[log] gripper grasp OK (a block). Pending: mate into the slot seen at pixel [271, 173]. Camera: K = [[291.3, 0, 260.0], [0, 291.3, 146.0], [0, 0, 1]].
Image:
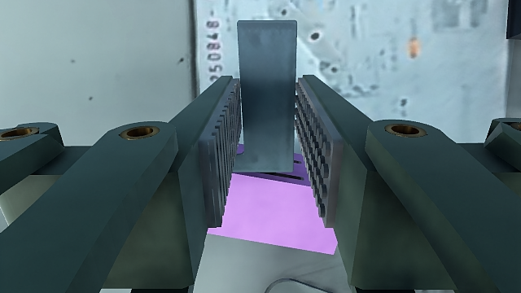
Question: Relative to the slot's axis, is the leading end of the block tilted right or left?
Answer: right
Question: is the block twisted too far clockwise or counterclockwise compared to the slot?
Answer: counterclockwise
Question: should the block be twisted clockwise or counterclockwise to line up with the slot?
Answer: clockwise
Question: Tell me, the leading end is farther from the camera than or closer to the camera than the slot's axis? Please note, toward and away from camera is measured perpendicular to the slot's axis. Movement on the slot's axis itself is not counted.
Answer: closer
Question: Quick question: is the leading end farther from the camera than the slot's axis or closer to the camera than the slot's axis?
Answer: closer
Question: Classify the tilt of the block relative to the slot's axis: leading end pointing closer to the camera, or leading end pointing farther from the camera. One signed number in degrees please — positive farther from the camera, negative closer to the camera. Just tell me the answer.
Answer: 0
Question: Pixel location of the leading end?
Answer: [262, 172]
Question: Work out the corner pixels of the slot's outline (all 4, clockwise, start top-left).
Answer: [241, 166], [300, 177], [301, 179], [240, 169]
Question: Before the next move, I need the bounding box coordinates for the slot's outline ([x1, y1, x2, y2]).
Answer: [240, 166, 301, 179]
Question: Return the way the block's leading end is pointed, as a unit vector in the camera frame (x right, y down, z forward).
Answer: [-0.02, 0.92, 0.40]
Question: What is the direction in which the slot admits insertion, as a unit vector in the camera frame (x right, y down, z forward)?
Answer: [-0.16, 0.90, 0.41]
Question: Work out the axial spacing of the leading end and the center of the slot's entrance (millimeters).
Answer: 4 mm
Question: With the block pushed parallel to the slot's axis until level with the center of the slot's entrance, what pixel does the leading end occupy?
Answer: [260, 179]
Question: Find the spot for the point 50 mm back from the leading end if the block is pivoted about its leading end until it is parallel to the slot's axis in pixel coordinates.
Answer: [282, 62]
